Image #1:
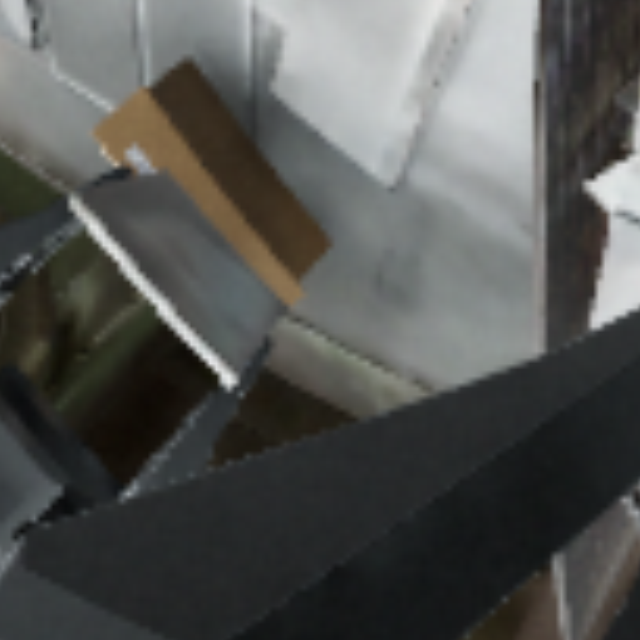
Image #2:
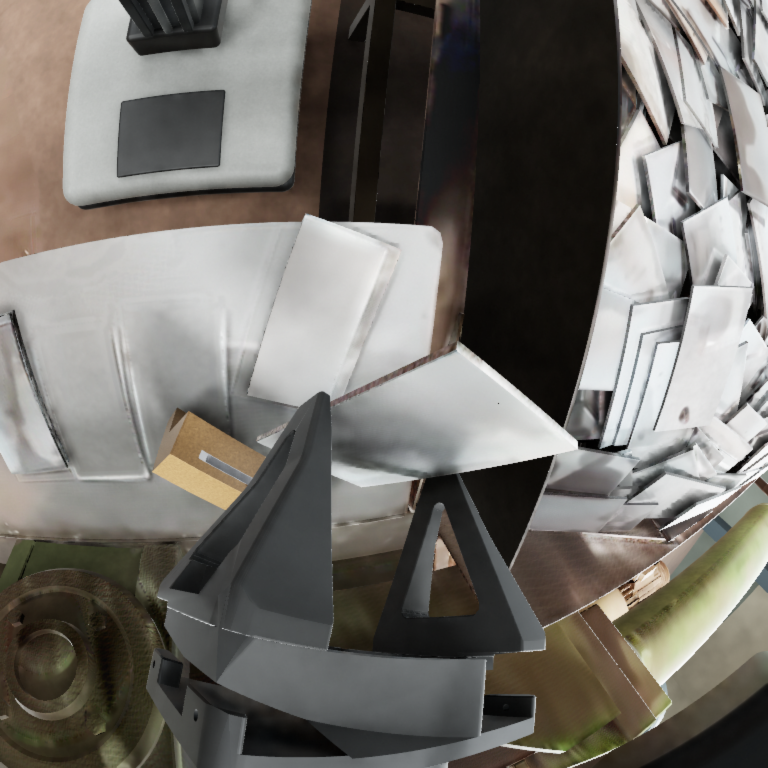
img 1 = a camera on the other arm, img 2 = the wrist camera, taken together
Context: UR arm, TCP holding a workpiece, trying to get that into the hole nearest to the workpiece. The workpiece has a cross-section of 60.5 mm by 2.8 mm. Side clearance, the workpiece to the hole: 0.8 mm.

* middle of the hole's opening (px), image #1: (191, 229)
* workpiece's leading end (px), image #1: (223, 241)
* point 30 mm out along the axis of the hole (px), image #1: (195, 230)
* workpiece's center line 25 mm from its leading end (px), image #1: (210, 250)
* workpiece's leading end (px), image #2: (313, 464)
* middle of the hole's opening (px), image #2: (257, 485)
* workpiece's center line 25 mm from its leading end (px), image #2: (341, 457)
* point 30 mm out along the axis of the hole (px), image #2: (289, 469)
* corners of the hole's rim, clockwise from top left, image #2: (208, 454), (303, 504), (302, 511), (205, 461)
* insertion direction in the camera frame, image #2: [-0.74, 0.44, 0.52]
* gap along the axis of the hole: 36.1 mm
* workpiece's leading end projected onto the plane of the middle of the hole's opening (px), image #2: (272, 483)
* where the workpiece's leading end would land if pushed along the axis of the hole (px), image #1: (216, 239)

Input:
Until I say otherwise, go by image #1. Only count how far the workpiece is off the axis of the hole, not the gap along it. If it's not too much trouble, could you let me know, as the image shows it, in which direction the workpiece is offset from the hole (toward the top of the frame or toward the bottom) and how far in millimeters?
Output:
Toward the bottom of the frame, 1.8 mm

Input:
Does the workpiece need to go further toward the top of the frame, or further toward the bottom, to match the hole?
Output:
Further toward the top

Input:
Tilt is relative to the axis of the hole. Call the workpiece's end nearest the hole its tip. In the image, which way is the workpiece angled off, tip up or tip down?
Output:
Tip up

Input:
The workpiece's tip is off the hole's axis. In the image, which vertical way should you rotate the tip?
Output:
Down

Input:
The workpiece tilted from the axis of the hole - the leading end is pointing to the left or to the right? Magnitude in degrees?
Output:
14° right

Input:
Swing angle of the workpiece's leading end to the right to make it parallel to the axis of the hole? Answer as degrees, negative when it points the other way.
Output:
-14

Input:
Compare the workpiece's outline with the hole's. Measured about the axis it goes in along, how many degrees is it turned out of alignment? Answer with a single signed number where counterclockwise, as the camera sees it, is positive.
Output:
+3 degrees

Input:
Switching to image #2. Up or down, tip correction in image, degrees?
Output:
Down 6°

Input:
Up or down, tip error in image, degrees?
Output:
Up 6°
